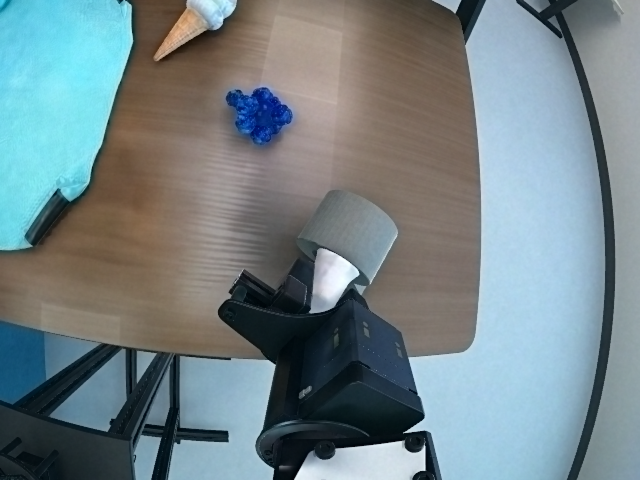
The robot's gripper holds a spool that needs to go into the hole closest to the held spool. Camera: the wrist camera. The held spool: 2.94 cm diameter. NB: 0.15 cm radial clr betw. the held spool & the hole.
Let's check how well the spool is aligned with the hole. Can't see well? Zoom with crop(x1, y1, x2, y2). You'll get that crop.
crop(260, 190, 380, 310)
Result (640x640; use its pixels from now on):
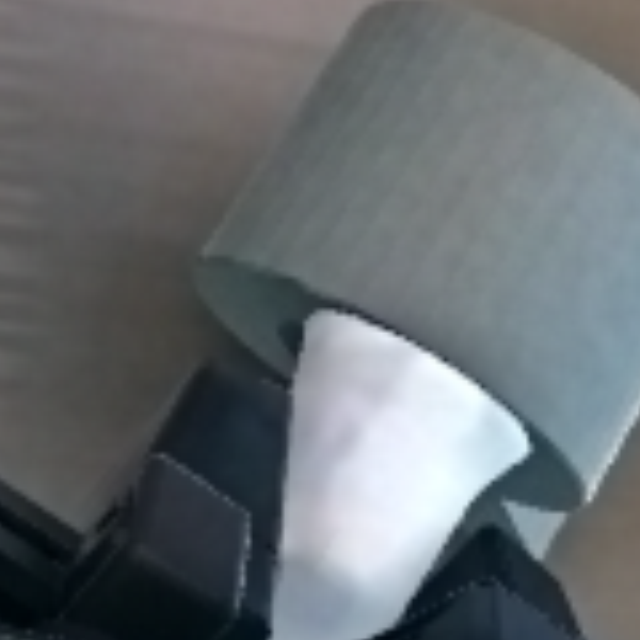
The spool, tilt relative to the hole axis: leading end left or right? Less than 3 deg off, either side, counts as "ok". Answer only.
ok
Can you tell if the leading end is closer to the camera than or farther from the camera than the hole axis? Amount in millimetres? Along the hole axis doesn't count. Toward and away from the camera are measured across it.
Unclear from this view: probably between 29.0 mm closer and 15.0 mm closer. A closer look or another angle would help.
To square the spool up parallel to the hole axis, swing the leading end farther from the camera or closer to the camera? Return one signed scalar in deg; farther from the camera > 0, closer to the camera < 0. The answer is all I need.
0.9
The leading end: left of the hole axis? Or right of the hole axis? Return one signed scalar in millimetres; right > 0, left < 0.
2.9
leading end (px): (420, 381)
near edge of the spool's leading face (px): (436, 356)
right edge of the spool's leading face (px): (529, 448)
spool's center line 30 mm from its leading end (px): (281, 604)
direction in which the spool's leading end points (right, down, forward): [0.53, -0.82, 0.24]
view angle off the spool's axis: 77.7 deg
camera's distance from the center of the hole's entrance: 22.0 cm
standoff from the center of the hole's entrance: 1.5 mm
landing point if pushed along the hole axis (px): (426, 370)
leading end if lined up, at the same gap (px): (379, 402)
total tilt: 1.0 deg
